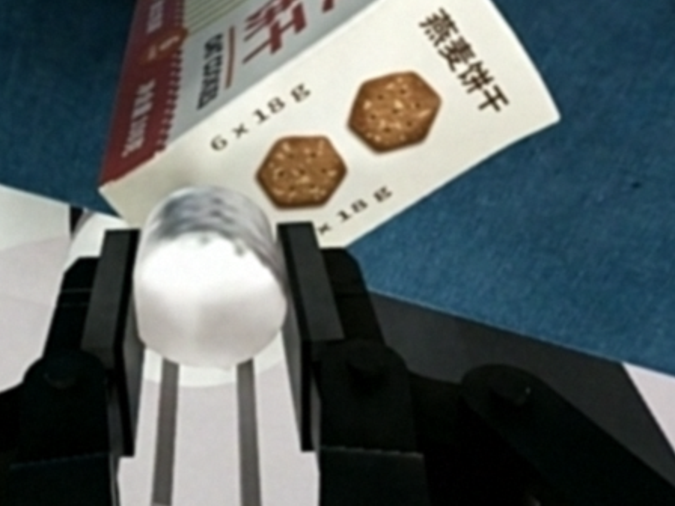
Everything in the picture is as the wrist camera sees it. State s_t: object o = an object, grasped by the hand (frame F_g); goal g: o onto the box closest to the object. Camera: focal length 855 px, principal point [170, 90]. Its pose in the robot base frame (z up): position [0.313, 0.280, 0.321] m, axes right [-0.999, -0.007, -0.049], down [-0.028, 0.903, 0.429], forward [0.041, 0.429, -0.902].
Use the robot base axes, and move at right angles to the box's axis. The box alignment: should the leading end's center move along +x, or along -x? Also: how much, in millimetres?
15.8 mm -x
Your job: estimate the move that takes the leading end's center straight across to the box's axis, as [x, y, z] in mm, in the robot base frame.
[-15.8, 7.5, 0.0]
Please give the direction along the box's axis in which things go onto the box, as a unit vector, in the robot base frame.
[0.00, 0.00, -1.00]
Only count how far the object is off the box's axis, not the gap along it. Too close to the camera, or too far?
Too close.
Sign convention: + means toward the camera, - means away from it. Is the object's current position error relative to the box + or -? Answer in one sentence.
The error is +.
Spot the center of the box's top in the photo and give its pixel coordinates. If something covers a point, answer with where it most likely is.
[277, 190]
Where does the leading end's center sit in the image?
[208, 238]
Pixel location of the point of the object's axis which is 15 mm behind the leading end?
[206, 287]
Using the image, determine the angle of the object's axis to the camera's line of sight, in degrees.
35
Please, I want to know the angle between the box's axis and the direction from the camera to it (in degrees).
32
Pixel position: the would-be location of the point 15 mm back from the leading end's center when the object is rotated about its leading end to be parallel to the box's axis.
[207, 287]
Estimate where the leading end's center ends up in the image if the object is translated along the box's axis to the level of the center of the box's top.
[209, 160]
